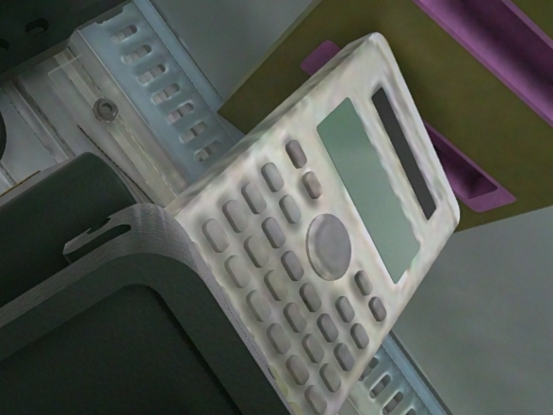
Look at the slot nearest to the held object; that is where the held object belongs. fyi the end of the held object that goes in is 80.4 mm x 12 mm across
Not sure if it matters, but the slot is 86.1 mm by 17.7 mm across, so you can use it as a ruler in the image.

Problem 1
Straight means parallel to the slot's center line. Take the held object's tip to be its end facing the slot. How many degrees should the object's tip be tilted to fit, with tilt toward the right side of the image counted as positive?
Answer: -8.0°
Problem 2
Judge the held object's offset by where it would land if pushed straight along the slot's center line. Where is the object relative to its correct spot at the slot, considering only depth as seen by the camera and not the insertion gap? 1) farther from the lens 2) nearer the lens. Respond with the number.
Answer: 2
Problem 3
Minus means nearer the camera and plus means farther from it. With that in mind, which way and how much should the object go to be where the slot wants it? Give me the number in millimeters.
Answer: +15.4 mm
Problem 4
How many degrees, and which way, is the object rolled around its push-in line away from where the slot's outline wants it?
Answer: 15.8° clockwise.
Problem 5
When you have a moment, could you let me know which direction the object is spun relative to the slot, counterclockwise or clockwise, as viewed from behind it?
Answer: Clockwise
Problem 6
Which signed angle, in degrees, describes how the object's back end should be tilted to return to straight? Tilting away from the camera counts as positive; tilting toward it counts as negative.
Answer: +17.5°
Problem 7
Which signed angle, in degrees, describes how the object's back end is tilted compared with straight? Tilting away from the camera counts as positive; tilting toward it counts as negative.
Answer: -17.5°
